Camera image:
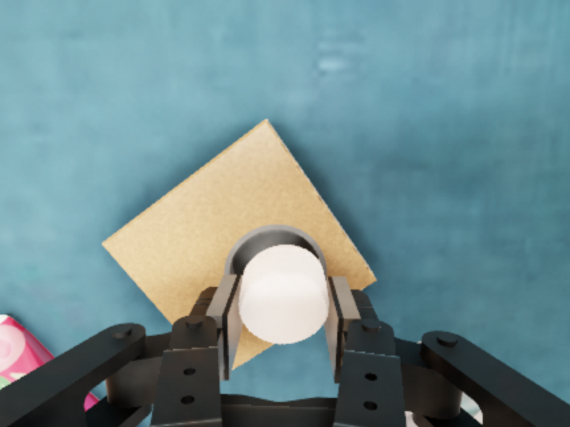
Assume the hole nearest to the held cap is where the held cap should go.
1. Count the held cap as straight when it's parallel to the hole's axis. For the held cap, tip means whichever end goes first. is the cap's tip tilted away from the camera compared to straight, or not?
no
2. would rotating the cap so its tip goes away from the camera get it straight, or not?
yes
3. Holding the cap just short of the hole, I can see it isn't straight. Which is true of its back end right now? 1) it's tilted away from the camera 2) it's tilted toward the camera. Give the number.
1
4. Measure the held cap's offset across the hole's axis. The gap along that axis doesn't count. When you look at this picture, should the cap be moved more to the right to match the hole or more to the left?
left
